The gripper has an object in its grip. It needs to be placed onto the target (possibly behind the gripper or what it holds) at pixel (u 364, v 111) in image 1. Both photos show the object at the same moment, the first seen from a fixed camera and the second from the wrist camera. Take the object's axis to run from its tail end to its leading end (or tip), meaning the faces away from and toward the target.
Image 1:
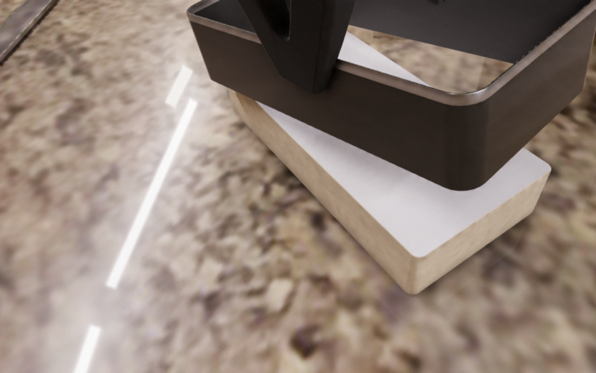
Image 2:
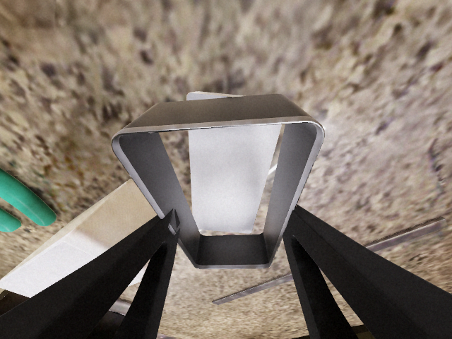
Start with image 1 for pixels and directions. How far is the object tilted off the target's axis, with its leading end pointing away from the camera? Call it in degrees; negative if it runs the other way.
-6
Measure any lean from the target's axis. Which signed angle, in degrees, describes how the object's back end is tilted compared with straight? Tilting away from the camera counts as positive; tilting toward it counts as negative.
+6°
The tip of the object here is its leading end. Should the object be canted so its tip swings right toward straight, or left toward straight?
Left
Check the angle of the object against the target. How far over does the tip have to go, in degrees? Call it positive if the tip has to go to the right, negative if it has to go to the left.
-8°
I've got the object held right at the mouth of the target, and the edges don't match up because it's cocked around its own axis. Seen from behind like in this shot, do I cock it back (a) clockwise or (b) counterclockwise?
a
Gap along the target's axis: 12.4 mm
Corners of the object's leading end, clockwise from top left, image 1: [203, 77], [312, 15], [593, 81], [468, 199]
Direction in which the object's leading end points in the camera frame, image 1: [0.21, 0.74, 0.64]
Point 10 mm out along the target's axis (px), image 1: [365, 85]
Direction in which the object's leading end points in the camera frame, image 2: [0.01, -0.65, 0.76]
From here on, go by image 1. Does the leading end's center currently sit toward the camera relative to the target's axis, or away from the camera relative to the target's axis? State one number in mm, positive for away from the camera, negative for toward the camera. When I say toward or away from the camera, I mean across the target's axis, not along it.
-0.1
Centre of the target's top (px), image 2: [227, 182]
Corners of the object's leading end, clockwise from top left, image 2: [144, 103], [294, 91], [263, 234], [200, 236]
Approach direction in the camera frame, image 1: [0.08, 0.66, 0.75]
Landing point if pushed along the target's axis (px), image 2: [227, 182]
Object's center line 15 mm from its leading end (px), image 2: [227, 218]
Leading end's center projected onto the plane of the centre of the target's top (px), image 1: [365, 111]
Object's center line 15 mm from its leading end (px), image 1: [359, 31]
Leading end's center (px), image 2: [227, 194]
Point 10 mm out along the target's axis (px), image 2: [227, 192]
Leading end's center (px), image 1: [366, 79]
